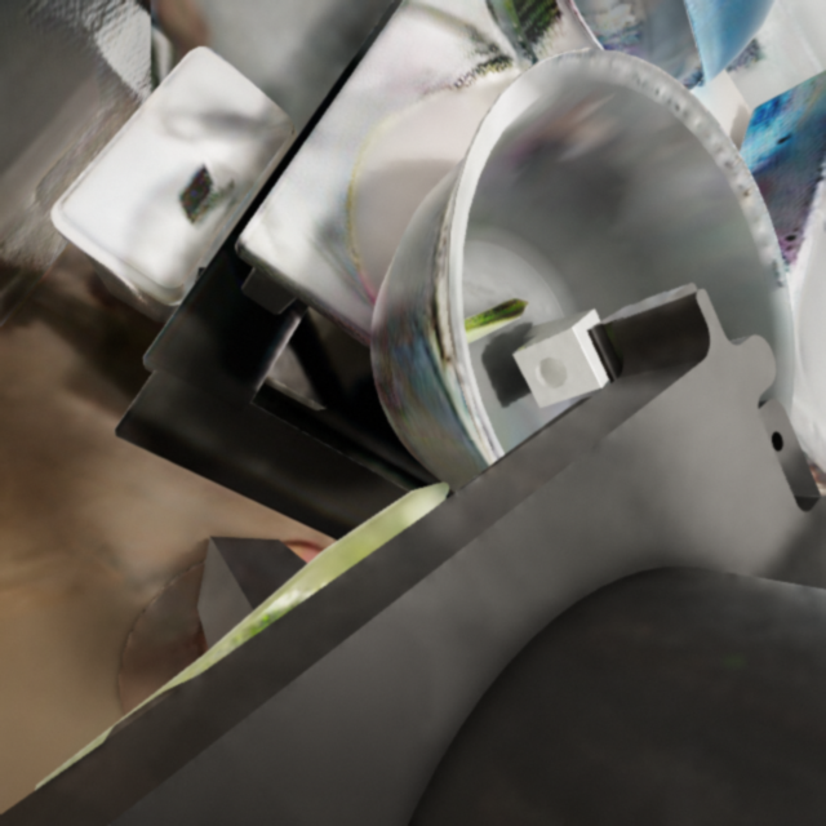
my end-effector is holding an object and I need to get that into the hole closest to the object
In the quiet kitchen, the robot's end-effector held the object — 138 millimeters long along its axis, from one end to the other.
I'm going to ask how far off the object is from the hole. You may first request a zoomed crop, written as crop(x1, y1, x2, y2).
crop(310, 260, 660, 610)
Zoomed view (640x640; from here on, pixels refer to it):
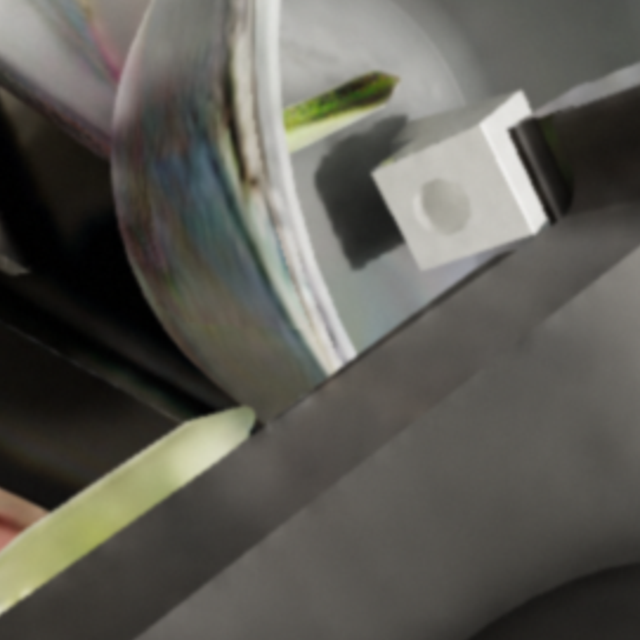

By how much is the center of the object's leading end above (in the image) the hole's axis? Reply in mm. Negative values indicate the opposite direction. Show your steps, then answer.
Leading end at (248, 413), hole at (441, 207)
Gap along the axis ≈ 117.8 mm
Pushed straight in, it lands at (444, 220)
Its miss has a component of 11.7 px toward the bottom of the picture
Scale that way ≈ 2.99 px/mm
Offset = 11.7 / 2.99 = 3.9 mm
Answer: -3.9

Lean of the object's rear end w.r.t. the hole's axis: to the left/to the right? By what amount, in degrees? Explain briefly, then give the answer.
Leading end at (248, 413)
30 mm back along its center line: (156, 494)
If it were straight, that would be at (164, 495)
The difference has a component of 9.3 px to the left
At about 4.81 px/mm, that's 9.3 / 4.81 = 1.9 mm
Its rear end leans asin(1.9 / 30) = 4° that way, so its leading end points to the right
Answer: 4° left

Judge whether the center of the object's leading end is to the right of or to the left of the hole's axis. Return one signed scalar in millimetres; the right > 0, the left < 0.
1.6

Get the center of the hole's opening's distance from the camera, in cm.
28.0 cm

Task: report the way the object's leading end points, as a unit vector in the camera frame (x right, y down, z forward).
[0.62, -0.40, 0.68]

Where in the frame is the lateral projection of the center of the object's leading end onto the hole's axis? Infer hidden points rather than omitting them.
(242, 396)
